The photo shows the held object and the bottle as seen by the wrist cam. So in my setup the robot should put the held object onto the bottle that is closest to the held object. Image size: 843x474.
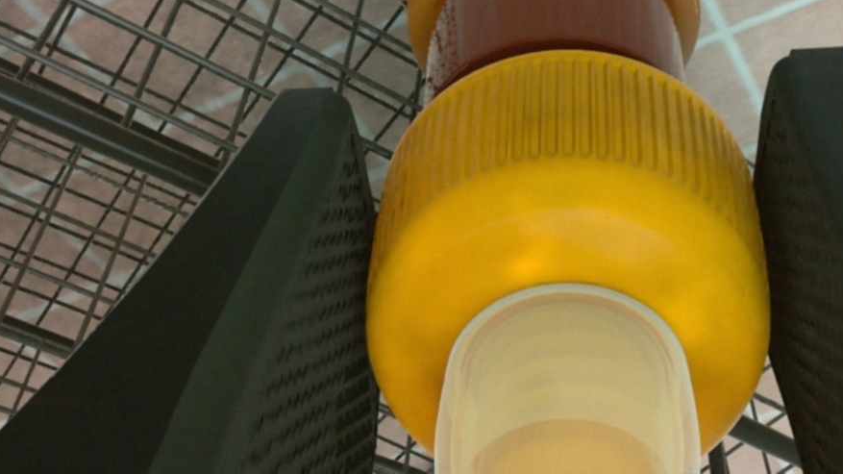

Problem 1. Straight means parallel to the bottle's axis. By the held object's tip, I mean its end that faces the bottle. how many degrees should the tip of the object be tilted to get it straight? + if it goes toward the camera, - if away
+14°

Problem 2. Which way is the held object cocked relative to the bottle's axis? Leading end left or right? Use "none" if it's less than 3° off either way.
none

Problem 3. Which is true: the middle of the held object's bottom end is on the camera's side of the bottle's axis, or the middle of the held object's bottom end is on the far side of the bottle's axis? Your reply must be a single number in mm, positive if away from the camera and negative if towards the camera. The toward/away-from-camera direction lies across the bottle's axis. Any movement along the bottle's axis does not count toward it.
2.8

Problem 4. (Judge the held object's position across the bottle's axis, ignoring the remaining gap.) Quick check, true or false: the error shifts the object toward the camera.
False

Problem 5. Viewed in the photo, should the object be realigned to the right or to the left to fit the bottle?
Left
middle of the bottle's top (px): x=556, y=145
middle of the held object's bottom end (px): x=567, y=218
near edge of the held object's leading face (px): x=561, y=46
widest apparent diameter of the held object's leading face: 371 px
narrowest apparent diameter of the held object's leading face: 316 px
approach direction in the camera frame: [-0.01, -0.66, 0.75]
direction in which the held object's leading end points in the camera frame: [0.02, -0.45, 0.89]
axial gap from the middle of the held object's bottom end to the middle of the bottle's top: 6.5 mm
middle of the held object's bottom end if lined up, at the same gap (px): x=557, y=195
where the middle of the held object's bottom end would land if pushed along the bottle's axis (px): x=565, y=167
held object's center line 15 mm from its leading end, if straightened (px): x=573, y=357
